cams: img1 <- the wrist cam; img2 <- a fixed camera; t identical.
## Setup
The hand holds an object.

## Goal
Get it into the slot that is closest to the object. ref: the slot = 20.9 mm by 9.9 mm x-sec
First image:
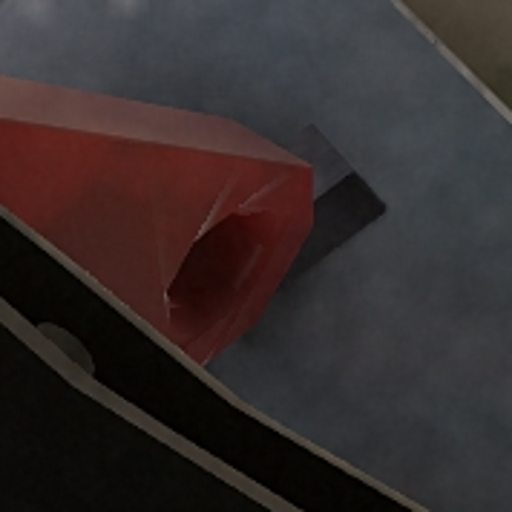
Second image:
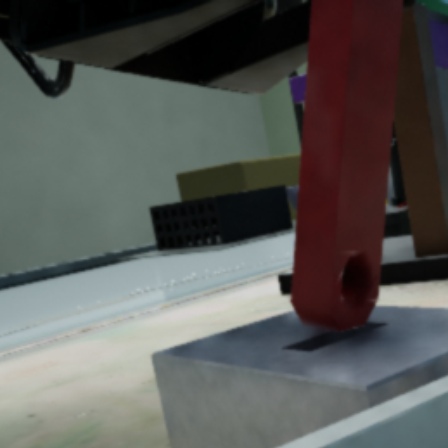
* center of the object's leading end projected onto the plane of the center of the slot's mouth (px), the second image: (336, 334)
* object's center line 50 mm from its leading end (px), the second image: (353, 74)
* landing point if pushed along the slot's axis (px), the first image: (252, 248)
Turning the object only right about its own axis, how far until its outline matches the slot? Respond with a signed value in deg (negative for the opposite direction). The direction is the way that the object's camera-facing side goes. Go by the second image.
-20.0
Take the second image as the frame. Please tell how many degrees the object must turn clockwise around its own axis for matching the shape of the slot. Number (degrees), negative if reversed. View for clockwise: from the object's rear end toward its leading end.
20.0
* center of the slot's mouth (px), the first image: (252, 240)
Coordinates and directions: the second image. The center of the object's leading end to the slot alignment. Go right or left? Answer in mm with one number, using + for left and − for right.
0.0
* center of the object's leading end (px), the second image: (334, 325)
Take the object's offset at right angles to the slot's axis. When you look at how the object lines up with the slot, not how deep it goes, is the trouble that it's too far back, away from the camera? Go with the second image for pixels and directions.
Yes
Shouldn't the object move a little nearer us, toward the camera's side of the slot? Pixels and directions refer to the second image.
Yes
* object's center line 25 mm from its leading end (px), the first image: (65, 233)
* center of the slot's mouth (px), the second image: (336, 335)
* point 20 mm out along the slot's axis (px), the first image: (174, 227)
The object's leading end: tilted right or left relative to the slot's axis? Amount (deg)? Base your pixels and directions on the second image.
left, 14.2°
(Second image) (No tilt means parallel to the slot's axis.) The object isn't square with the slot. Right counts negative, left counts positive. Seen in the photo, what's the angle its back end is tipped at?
-14.2°
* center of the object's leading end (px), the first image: (245, 247)
